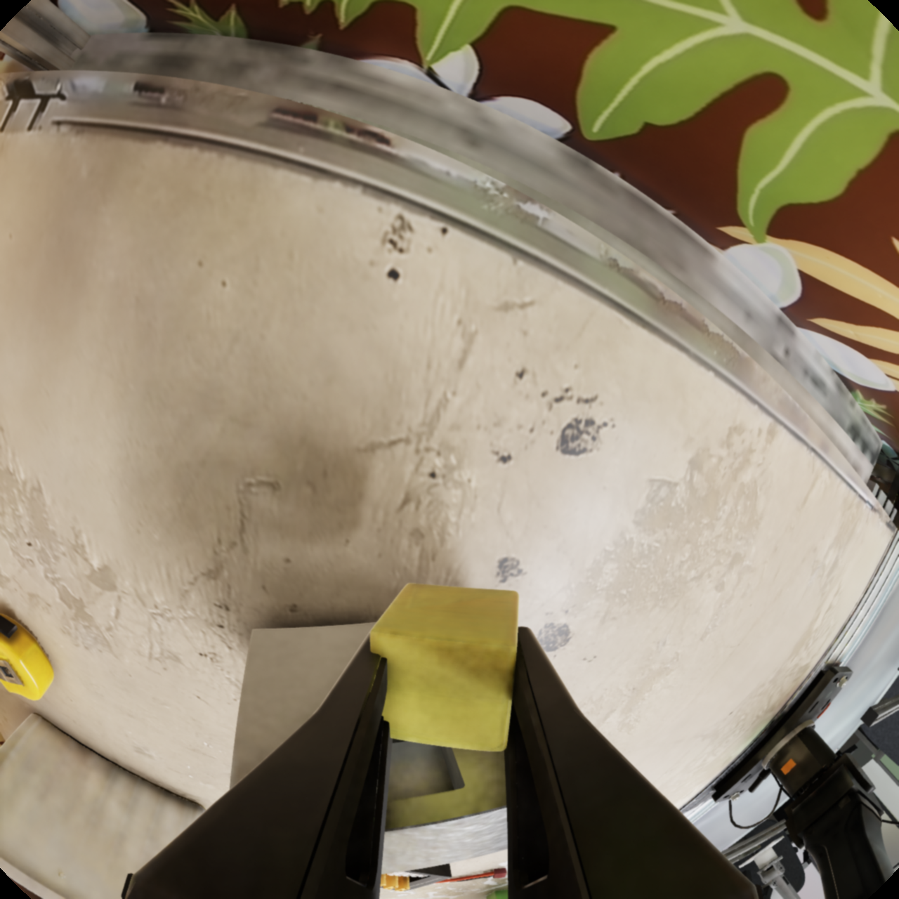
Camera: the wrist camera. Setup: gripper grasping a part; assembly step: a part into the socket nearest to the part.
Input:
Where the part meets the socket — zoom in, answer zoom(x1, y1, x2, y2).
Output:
zoom(310, 549, 660, 899)
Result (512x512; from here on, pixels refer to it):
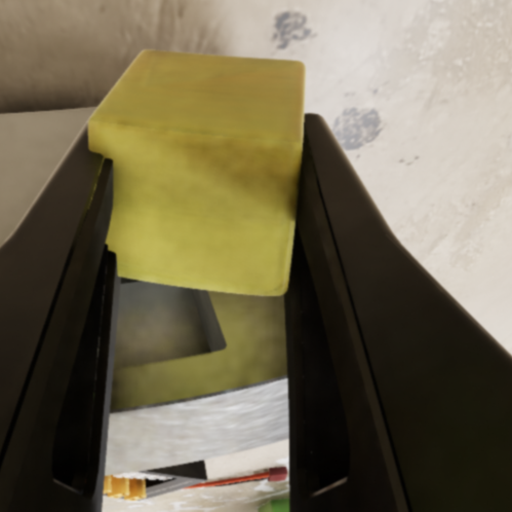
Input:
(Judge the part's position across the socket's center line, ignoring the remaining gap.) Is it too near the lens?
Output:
No
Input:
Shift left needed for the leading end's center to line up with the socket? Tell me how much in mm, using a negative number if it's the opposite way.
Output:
+14.6
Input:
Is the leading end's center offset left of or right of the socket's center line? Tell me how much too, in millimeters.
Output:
14.6 mm right
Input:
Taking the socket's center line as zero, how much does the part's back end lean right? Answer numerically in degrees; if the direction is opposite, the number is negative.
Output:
+0.1
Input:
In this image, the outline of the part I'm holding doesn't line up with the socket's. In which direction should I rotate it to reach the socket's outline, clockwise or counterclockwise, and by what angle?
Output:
Counterclockwise, 25.1°.
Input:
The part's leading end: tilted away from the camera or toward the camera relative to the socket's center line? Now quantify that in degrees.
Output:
13.0° toward
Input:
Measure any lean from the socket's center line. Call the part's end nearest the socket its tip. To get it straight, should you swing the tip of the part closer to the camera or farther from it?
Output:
farther
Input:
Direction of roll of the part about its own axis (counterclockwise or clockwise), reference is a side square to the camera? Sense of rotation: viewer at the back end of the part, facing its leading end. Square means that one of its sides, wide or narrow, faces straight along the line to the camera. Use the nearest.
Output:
clockwise
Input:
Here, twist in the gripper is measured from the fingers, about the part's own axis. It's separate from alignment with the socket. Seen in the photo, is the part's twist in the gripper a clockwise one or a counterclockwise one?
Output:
It's a clockwise twist.
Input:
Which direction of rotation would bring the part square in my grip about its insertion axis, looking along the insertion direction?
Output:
Counterclockwise
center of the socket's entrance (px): (126, 298)
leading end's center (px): (205, 235)
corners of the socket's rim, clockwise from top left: (39, 246), (186, 229), (228, 348), (53, 374)
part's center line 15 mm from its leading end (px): (207, 166)
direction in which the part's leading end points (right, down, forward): [-0.02, 1.00, 0.06]
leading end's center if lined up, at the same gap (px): (120, 238)
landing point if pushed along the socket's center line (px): (202, 295)
